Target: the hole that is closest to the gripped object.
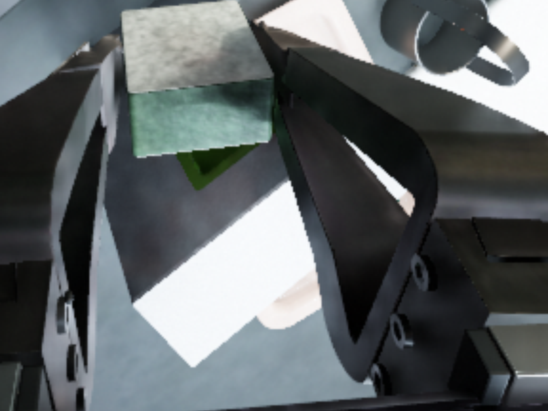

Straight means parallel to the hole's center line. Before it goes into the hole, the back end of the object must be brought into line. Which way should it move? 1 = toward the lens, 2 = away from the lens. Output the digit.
2
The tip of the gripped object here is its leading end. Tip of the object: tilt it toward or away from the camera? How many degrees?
Toward, 9°
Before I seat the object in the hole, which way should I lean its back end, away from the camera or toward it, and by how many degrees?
Away from the camera, by 9 degrees.
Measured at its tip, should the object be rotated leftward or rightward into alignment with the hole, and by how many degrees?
Rightward, 25°
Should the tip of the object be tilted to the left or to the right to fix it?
The tip should be tilted to the right.
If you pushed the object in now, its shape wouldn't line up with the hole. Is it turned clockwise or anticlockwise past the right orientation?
It's turned clockwise past it.
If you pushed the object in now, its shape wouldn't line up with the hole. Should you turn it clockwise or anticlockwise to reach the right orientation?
Turn it anticlockwise.
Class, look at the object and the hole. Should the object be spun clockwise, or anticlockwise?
anticlockwise
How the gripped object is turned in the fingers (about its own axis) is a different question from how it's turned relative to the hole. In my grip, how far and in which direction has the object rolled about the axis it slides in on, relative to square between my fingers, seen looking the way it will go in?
3° counterclockwise
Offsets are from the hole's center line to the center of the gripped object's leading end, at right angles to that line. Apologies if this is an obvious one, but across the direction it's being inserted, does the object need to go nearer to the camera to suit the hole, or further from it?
further
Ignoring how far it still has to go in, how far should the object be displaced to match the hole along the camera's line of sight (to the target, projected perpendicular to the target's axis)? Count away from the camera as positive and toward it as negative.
+24 mm
